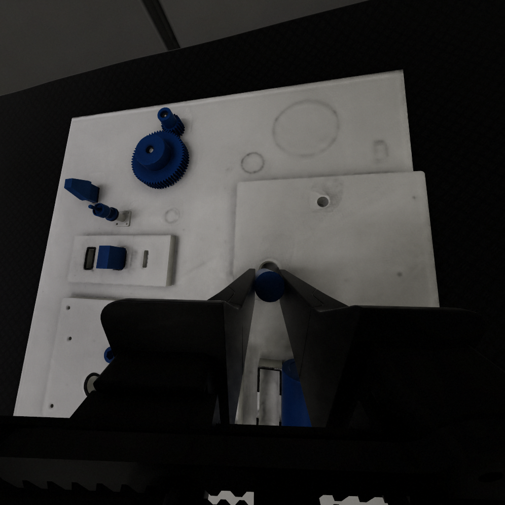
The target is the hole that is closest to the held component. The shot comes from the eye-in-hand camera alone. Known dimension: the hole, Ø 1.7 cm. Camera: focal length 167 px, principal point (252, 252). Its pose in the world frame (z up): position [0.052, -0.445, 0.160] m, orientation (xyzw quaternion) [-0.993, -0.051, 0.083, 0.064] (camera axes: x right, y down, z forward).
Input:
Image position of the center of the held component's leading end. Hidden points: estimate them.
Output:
(264, 278)

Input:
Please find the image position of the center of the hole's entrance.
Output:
(268, 271)

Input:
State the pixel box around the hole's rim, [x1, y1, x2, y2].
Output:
[258, 261, 279, 281]

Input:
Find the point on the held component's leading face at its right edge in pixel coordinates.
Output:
(274, 278)

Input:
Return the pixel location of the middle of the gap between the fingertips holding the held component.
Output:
(264, 276)

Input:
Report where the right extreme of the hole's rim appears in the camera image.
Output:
(279, 271)

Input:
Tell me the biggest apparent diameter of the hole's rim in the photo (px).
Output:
21 px

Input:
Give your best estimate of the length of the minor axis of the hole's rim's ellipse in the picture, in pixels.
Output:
20 px

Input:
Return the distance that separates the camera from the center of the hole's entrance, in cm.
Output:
14.0 cm

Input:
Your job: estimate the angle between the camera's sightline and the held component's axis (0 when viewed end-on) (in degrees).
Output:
6°

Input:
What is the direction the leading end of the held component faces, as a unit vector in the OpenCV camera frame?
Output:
[0.01, 0.06, 1.00]

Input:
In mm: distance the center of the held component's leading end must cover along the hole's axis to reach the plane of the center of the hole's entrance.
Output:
Unclear when looking along the axis: roughly 0 to 8 mm. A look from the side would help.

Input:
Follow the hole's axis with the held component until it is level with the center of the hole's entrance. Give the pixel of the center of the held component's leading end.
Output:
(264, 278)

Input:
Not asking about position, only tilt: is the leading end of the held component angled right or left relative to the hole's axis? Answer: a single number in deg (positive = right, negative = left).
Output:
-8

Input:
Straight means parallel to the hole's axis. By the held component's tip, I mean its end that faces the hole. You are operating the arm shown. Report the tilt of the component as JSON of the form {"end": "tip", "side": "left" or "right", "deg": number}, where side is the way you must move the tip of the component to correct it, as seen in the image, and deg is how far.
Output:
{"end": "tip", "side": "right", "deg": 8}

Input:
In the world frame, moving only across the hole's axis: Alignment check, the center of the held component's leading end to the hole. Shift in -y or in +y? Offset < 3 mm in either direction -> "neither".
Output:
+y

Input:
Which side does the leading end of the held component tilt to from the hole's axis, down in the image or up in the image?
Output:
up

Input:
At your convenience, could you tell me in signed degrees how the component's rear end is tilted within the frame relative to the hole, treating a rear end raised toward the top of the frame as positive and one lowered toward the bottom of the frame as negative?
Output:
-4°

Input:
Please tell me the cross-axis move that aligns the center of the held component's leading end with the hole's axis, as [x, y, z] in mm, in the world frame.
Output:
[3.0, 6.0, 0.0]

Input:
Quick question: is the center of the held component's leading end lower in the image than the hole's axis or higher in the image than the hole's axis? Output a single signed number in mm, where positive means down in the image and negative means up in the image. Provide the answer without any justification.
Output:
6

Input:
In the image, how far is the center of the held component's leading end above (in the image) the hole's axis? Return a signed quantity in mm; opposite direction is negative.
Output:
-6

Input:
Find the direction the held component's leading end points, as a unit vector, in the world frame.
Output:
[-0.15, 0.06, -0.99]

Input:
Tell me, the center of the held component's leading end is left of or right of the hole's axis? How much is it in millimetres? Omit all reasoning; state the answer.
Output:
left, 4 mm

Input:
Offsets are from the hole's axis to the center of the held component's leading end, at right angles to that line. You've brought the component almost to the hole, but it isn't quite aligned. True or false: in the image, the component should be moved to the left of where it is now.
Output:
False
